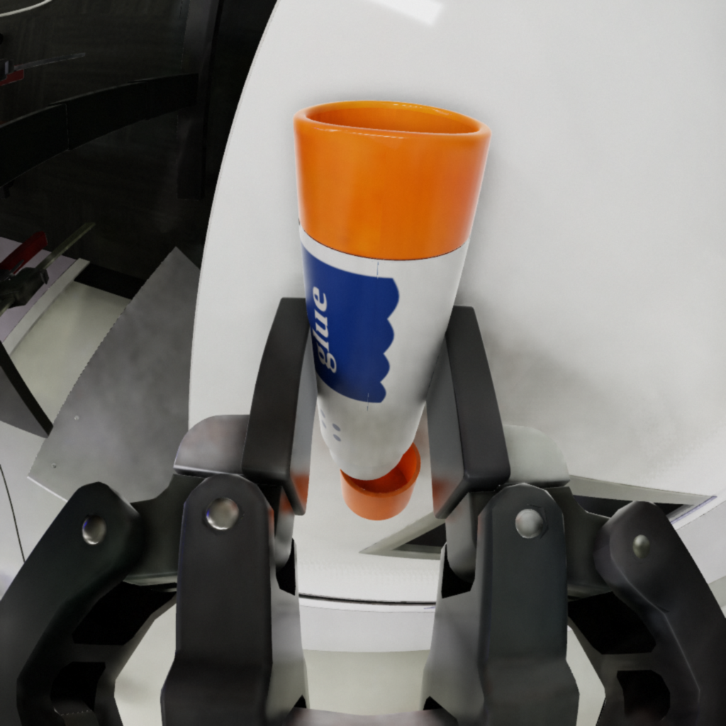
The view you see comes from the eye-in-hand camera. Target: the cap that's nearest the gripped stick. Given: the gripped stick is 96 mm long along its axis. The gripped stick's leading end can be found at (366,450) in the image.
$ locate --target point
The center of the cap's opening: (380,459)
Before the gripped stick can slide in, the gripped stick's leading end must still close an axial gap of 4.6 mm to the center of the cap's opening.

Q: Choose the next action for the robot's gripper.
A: Tilt the gripped stick's back end 4° to the far side, pivoting on its leading end. Move the gripped stick 4.9 mm right and 0.6 mm to the near side. Then push it straight in.
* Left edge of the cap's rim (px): (343,456)
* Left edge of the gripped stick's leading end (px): (333,446)
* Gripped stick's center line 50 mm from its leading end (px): (375,342)
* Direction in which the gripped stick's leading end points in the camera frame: [-0.03, 0.65, 0.76]
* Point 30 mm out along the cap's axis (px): (386,404)
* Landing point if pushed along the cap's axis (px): (365,456)
